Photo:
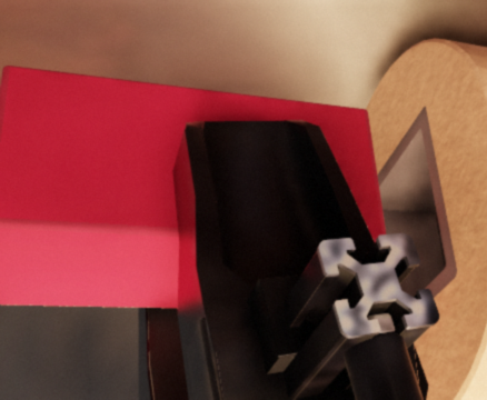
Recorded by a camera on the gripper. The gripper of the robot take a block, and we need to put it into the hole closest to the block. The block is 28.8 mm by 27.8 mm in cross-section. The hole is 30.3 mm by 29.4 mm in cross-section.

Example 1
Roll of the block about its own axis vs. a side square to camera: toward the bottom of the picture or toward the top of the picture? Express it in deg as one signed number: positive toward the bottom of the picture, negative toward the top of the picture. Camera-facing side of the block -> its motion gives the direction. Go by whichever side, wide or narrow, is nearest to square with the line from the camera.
-31

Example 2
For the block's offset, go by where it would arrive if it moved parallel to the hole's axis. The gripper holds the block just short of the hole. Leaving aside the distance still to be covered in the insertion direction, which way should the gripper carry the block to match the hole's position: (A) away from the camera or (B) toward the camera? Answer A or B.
A

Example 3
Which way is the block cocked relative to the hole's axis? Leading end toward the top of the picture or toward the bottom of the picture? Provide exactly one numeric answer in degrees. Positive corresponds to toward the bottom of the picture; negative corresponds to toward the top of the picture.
-1

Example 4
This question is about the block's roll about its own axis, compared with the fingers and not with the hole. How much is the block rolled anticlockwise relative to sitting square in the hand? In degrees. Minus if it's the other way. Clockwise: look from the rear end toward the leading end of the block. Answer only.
-1

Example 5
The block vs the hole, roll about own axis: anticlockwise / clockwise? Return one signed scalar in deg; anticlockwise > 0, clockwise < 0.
0

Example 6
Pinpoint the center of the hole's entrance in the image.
(400, 233)

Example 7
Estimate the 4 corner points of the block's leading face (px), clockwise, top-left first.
(369, 108), (392, 245), (335, 313), (320, 190)

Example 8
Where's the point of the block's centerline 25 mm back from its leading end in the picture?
(218, 204)

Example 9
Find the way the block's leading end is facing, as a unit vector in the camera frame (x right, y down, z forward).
[0.93, 0.07, 0.36]

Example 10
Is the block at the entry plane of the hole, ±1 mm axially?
no

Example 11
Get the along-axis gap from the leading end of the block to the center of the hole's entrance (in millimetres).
11.5

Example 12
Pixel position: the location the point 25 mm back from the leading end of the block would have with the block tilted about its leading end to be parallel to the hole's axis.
(218, 201)

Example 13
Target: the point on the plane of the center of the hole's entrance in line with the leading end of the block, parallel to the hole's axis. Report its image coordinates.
(407, 219)
